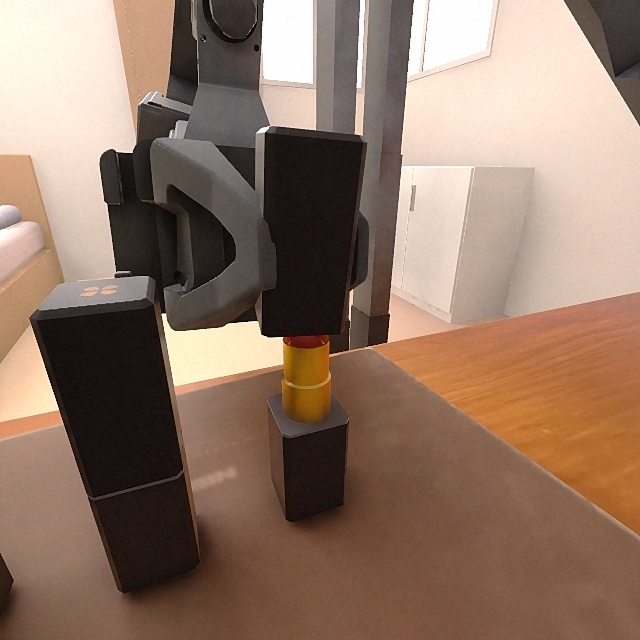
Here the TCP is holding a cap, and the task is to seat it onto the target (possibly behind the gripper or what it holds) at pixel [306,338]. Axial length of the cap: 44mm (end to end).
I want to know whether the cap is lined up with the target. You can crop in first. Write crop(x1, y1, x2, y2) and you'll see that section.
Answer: crop(150, 100, 470, 420)
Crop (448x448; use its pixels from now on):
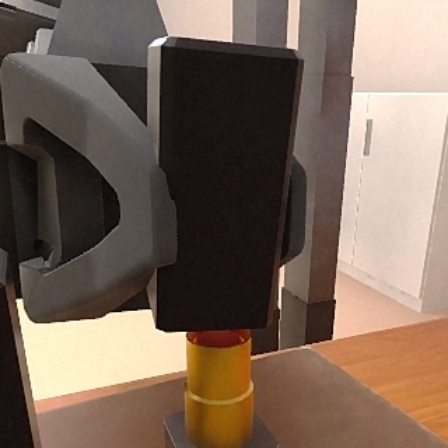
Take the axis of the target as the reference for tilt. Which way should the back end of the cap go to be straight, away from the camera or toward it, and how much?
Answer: Away from the camera, 2.6 degrees.
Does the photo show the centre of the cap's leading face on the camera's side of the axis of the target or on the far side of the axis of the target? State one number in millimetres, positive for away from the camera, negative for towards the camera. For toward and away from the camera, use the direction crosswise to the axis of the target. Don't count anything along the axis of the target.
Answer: -3.8
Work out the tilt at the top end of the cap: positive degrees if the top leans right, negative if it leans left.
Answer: +4.2°
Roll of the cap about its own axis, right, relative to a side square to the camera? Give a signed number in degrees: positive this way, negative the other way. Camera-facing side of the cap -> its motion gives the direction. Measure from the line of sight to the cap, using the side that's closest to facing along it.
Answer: 12.7
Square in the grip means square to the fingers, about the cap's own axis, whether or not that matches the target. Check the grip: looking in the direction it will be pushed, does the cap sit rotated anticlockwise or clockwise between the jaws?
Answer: It sits rotated clockwise between the jaws.
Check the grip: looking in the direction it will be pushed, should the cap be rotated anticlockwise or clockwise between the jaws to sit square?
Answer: It should be rotated anticlockwise between the jaws.
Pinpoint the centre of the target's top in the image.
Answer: (218,334)
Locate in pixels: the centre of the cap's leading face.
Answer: (206,304)
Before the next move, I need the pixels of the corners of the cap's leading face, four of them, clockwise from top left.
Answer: (145,284), (244,282), (275,327), (156,333)
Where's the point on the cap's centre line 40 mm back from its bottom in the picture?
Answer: (220,71)
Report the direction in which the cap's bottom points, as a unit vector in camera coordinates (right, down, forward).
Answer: [-0.08, 0.90, 0.42]
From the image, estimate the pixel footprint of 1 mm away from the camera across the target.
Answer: 2.2
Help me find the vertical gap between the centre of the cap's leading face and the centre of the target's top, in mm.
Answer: 8.0 mm
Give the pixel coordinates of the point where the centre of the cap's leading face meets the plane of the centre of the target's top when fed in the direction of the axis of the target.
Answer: (206,342)
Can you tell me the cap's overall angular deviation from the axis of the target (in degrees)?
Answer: 4.9°
